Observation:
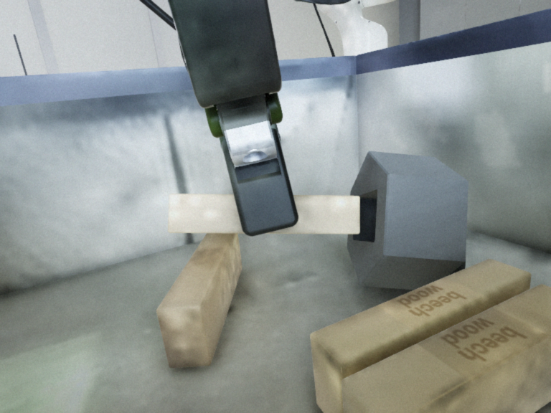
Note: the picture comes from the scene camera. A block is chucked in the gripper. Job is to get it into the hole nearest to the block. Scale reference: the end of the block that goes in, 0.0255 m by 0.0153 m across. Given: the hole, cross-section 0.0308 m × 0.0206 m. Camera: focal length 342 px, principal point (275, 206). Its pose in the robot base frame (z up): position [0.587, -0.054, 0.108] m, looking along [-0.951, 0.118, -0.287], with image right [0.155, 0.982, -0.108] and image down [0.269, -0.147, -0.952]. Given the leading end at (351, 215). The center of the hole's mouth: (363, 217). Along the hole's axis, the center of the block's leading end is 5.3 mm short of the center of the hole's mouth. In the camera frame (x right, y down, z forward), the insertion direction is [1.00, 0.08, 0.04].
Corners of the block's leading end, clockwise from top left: (344, 199), (360, 195), (360, 234), (344, 232)
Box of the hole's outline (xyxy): [352, 188, 377, 242]
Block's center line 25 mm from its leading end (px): (293, 214)
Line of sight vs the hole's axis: 73°
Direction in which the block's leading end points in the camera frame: [1.00, 0.02, 0.04]
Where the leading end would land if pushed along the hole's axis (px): (364, 216)
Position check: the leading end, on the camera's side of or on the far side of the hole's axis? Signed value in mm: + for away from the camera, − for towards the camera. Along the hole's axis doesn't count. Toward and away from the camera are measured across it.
-0.3
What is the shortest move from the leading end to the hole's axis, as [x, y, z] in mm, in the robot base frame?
[-0.1, -0.1, -0.5]
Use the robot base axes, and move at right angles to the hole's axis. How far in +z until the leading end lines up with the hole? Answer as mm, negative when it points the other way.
-0.5
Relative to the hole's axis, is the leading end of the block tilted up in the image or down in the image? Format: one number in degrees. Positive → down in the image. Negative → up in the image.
-4
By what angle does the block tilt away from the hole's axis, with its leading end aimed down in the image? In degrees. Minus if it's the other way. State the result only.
-4
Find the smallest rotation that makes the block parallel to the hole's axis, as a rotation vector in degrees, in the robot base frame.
[-4, 0, -1]
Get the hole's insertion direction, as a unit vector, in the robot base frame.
[0.13, 0.97, -0.20]
